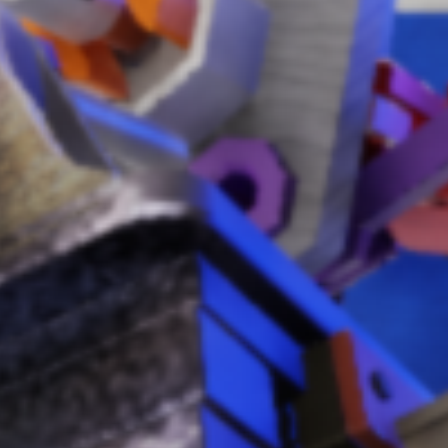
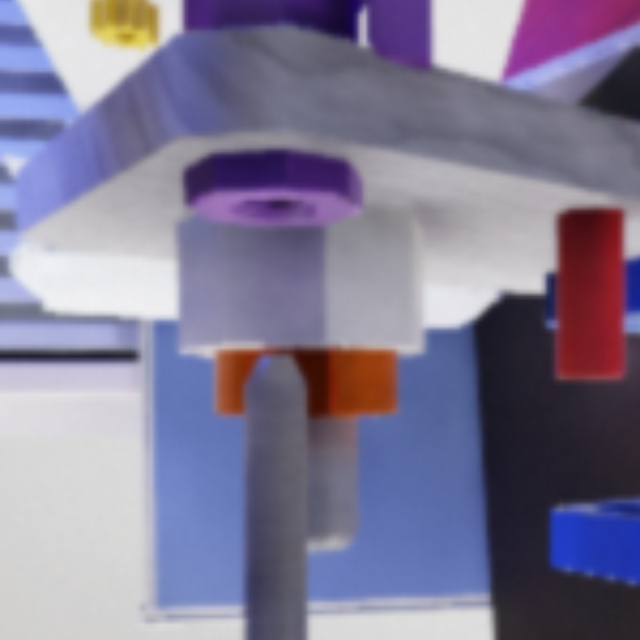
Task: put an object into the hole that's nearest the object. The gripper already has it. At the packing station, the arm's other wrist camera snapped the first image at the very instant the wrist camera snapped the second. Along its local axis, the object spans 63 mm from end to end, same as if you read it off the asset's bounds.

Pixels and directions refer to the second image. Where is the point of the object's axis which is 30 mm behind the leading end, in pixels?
(275, 623)
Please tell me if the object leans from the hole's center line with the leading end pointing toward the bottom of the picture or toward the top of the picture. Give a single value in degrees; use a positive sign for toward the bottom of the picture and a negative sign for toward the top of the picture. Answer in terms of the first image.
-1
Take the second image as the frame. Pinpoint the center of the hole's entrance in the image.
(275, 210)
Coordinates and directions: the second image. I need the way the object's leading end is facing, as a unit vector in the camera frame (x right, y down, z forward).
[0.00, -1.00, 0.00]
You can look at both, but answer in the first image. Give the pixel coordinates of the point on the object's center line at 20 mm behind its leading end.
(106, 128)
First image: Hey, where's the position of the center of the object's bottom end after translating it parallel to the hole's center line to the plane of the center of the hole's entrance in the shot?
(229, 181)
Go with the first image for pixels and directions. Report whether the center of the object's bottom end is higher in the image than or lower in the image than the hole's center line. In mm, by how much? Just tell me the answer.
Higher, 1.6 mm
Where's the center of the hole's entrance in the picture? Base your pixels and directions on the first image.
(231, 193)
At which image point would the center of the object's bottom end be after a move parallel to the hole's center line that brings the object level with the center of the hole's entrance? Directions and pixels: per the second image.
(274, 214)
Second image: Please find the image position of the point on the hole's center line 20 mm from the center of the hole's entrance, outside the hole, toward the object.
(277, 392)
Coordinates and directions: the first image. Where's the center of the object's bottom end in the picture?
(178, 158)
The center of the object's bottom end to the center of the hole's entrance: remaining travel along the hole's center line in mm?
15.9 mm
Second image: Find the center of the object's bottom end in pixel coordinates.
(275, 356)
